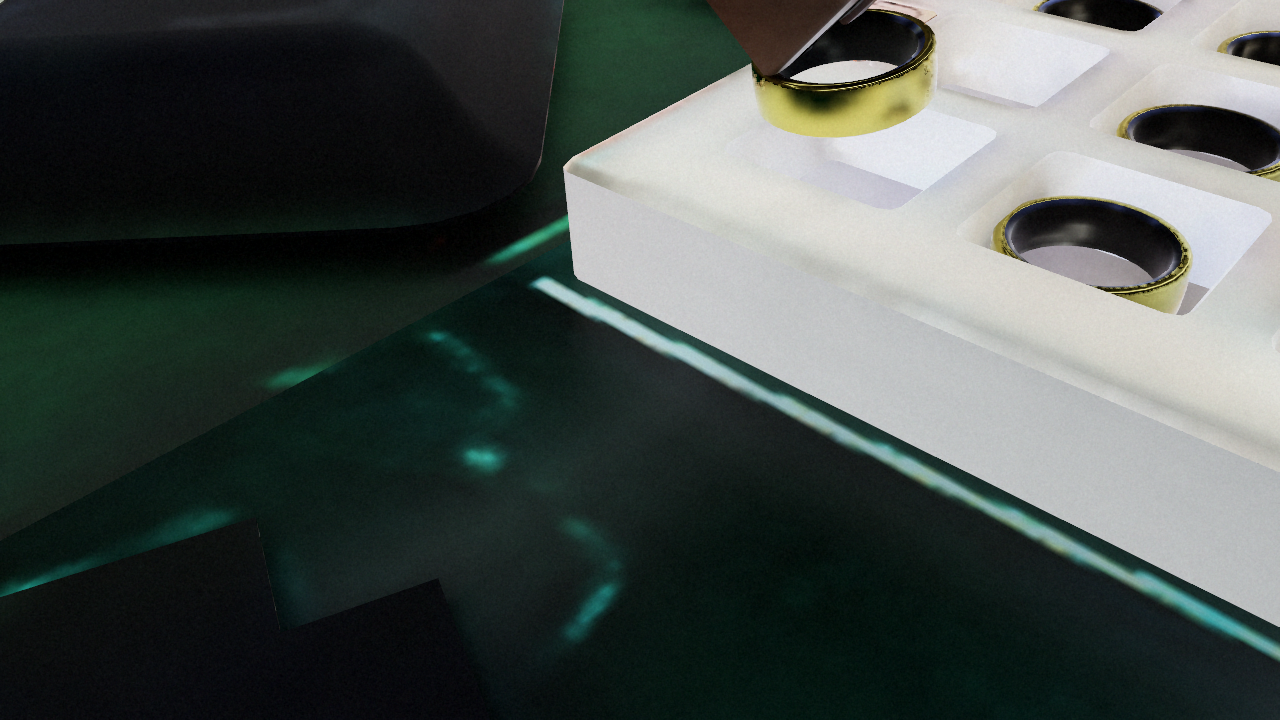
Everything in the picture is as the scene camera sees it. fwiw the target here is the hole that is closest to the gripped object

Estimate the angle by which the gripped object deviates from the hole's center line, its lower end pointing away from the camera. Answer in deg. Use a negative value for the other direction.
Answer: 3

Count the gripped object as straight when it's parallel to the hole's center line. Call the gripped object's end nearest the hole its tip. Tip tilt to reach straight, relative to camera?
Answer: 3° toward the camera.

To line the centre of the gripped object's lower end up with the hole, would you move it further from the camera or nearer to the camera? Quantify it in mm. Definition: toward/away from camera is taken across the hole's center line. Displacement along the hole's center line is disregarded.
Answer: 2 mm further

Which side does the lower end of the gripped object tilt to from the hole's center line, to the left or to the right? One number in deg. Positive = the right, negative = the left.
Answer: 7

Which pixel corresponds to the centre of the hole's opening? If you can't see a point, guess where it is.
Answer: [860, 140]

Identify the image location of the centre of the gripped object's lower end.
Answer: [844, 96]

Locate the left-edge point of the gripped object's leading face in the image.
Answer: [756, 102]

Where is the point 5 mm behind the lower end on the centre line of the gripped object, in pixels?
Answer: [842, 60]

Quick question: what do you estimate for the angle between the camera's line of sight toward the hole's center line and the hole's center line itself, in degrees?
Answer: 63

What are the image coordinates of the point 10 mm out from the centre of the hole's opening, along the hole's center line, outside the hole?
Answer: [866, 71]

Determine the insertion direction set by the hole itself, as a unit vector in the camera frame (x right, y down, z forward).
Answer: [0.05, 0.79, 0.62]

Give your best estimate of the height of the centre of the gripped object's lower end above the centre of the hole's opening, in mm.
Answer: 7

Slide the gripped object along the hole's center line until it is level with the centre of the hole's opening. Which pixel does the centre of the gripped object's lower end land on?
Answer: [841, 146]

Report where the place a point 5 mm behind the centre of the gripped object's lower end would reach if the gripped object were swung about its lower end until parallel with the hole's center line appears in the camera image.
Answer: [847, 59]
